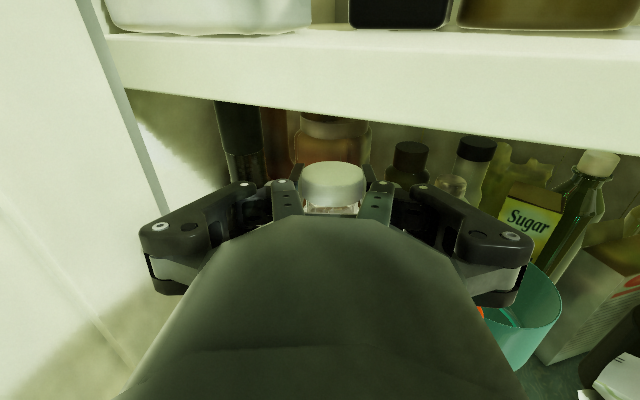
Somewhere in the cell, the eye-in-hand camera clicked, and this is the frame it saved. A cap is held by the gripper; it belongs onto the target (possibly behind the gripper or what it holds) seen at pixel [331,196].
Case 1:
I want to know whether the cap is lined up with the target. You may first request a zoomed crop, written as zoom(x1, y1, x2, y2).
zoom(280, 140, 380, 240)
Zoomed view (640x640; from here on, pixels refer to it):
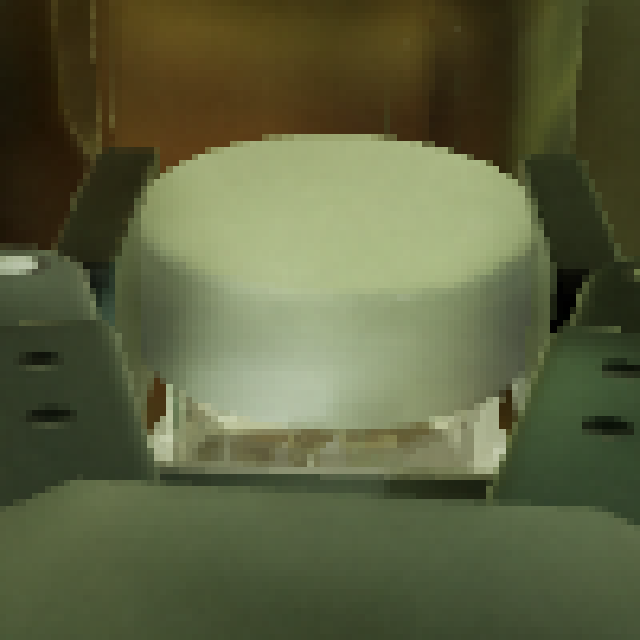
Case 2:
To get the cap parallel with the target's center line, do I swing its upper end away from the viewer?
no
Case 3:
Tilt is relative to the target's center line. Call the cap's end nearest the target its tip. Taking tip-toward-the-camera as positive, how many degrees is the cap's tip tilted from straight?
5 degrees
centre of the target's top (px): (331, 363)
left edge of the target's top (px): (163, 359)
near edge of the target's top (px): (329, 462)
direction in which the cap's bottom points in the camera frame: [0.00, 0.88, 0.48]
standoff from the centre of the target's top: 4.0 mm
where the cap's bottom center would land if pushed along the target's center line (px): (333, 364)
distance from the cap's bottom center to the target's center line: 0.3 mm
